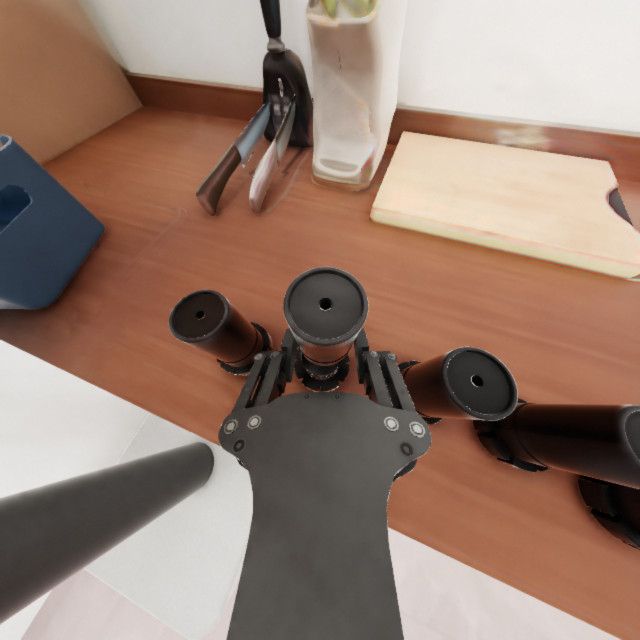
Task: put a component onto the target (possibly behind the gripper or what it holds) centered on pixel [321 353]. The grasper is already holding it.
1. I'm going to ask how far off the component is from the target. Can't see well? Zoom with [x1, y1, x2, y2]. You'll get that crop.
[250, 240, 410, 400]
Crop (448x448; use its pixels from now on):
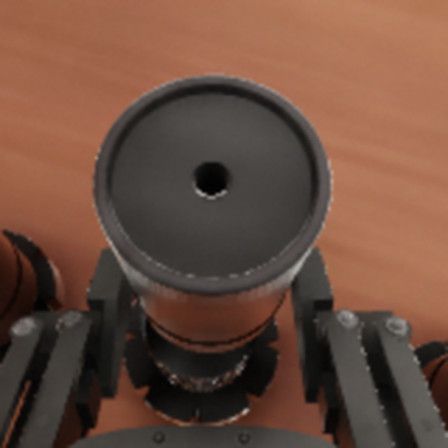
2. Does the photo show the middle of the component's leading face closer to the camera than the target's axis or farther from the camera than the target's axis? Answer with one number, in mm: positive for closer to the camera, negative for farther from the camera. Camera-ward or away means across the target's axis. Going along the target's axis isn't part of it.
-10.5
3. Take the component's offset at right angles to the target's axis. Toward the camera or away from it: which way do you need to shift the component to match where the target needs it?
Toward
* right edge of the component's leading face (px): [281, 278]
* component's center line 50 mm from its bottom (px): [210, 224]
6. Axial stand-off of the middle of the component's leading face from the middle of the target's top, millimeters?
Can't tell exactly when looking along the axis: probably 0 to 12 mm. A side view would settle it.
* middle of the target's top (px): [201, 319]
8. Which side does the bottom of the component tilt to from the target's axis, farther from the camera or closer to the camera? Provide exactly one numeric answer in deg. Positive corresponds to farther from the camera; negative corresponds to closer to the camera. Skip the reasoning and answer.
5
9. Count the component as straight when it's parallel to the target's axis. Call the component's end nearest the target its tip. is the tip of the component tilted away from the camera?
yes
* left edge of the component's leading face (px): [137, 279]
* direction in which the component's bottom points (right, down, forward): [0.02, 0.33, 0.94]
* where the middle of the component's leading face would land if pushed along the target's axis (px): [209, 285]
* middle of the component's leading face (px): [209, 279]
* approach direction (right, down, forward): [0.02, 0.42, 0.91]
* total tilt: 5°
